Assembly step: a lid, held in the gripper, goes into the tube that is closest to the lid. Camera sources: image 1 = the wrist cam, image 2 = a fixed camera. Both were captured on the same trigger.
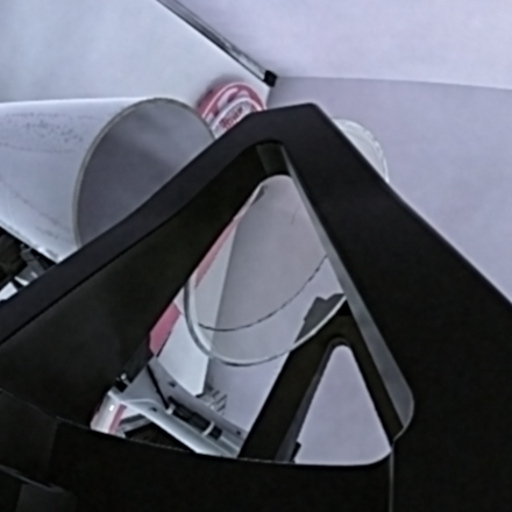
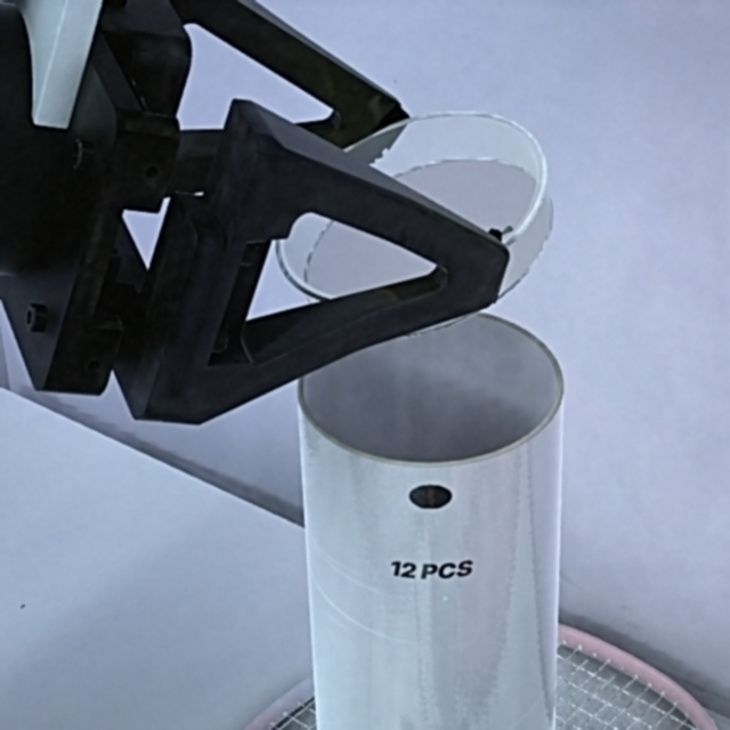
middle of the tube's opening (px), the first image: (161, 202)
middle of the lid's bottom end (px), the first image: (270, 231)
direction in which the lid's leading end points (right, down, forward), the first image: [-0.69, -0.36, 0.62]
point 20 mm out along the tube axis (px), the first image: (209, 214)
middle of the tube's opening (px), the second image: (430, 382)
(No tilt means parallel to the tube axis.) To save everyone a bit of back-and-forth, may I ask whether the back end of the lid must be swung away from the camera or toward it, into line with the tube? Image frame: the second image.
Away
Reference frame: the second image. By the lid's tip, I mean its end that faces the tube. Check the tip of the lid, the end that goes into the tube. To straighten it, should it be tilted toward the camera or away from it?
Toward the camera
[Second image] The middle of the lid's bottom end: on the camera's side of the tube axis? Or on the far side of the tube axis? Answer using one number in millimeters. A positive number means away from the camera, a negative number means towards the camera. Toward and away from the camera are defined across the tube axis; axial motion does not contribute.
-0.9
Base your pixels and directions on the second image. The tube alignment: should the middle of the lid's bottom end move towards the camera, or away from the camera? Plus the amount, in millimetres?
0.9 mm away
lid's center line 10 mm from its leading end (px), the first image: (297, 249)
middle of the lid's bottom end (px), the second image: (427, 245)
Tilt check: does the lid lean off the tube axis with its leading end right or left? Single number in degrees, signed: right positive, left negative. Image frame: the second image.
17.9
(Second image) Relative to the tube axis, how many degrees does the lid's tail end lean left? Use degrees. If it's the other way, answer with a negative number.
17.9
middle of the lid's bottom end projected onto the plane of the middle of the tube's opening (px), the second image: (430, 384)
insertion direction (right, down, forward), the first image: [-0.88, -0.15, 0.46]
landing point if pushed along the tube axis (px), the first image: (162, 205)
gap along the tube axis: 40.3 mm
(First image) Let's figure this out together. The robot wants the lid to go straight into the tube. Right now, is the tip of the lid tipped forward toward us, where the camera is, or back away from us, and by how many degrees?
Back away from us, 10.9 degrees.
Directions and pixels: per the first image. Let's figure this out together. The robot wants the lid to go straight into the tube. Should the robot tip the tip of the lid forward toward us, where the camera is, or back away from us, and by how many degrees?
Forward toward us, 10.9 degrees.
